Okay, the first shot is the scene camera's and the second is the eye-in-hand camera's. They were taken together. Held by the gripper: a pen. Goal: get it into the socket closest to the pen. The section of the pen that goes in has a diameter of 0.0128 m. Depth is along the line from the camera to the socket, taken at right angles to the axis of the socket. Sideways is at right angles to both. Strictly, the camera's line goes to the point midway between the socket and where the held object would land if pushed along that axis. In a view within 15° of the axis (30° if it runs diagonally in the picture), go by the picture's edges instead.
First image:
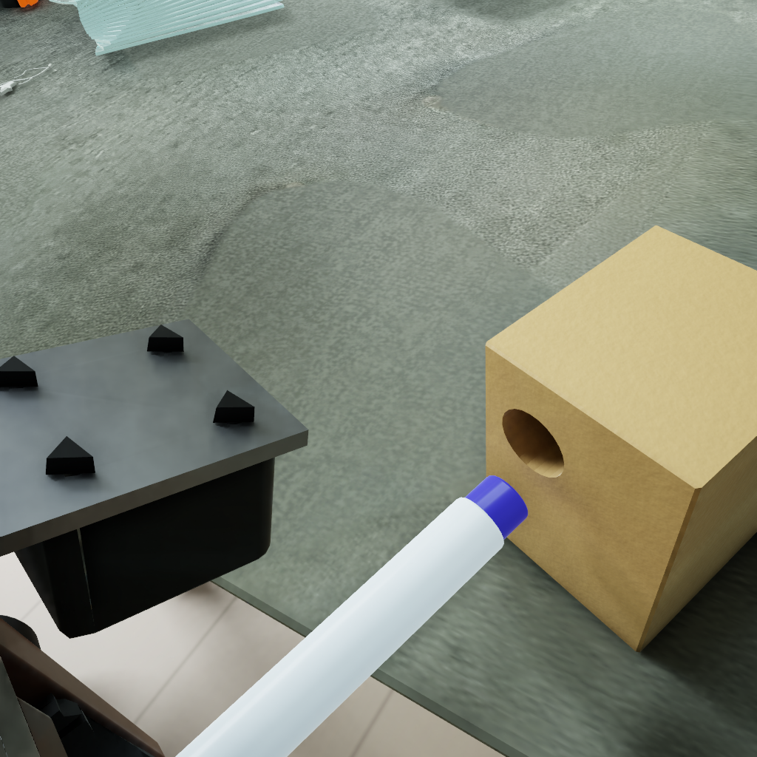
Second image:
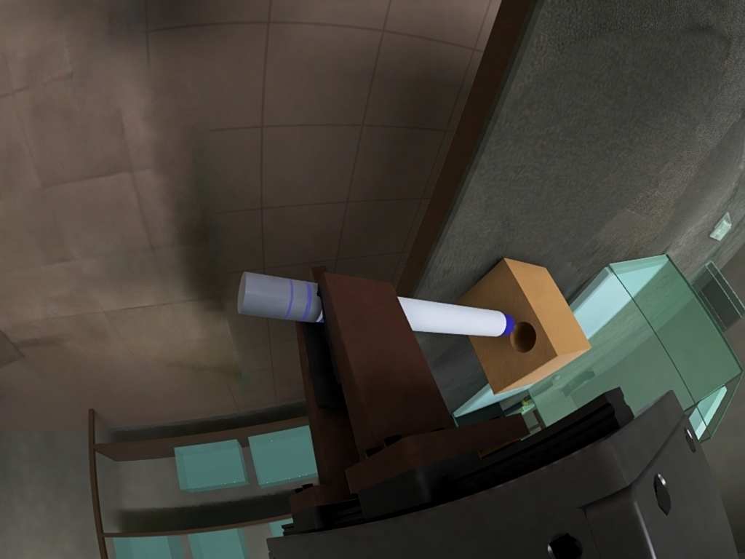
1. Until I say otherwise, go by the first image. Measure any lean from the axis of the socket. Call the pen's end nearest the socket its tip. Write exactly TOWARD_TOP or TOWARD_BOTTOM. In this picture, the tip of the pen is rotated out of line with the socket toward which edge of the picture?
TOWARD_TOP
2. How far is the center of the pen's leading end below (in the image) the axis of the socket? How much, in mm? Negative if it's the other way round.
+5.0
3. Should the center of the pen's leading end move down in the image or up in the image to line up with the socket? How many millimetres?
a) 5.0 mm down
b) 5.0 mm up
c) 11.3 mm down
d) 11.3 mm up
b
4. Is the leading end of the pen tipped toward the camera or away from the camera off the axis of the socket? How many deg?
Toward, 4.9°
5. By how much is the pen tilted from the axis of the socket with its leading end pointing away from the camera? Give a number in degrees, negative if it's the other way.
-4.9
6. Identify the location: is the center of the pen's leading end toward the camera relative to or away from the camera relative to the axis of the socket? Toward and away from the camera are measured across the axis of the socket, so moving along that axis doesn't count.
Away
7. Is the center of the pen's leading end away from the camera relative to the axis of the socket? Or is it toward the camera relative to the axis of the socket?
Away
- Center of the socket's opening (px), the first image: (532, 443)
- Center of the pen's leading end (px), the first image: (508, 495)
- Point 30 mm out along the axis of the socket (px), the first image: (418, 533)
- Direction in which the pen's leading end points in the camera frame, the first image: [0.74, -0.60, 0.30]
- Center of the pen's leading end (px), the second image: (506, 324)
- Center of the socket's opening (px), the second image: (522, 337)
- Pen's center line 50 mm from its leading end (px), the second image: (434, 316)
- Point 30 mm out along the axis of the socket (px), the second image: (490, 339)
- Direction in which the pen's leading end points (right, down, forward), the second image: [0.86, 0.15, 0.50]
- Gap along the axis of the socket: 7.8 mm
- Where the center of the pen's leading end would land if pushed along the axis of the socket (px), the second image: (513, 324)
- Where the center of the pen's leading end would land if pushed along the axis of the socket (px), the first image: (535, 473)
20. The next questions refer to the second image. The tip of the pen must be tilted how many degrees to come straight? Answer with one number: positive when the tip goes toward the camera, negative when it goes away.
-4.1°
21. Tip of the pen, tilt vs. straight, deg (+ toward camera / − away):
4.1°
